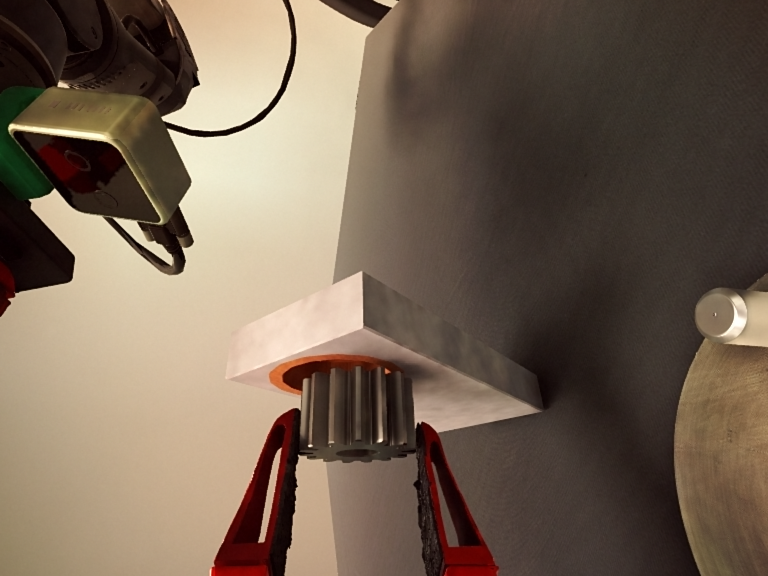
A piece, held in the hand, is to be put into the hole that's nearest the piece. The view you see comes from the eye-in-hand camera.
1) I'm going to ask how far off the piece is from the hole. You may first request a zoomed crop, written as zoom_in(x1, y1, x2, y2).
zoom_in(240, 210, 540, 510)
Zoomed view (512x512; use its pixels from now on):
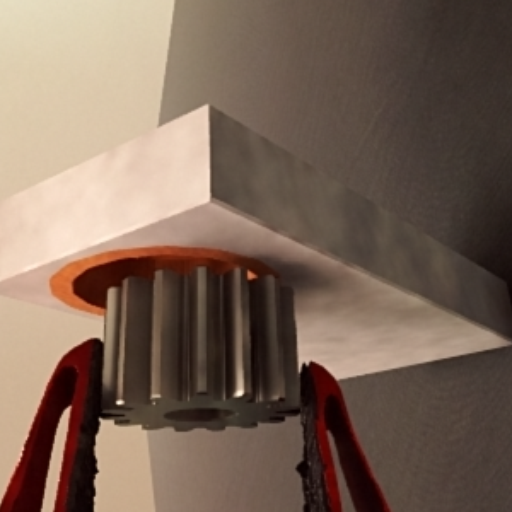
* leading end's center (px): [200, 297]
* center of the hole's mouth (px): [166, 288]
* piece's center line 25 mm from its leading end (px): [200, 413]
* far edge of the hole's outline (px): [168, 316]
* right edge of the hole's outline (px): [260, 287]
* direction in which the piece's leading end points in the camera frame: [-0.03, -0.87, 0.50]
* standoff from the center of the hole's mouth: 4 mm
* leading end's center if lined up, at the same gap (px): [166, 306]
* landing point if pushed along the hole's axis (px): [200, 279]

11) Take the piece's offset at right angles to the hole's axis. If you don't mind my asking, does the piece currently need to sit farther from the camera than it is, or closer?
farther

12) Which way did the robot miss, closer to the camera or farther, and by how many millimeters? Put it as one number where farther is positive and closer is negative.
-6 mm
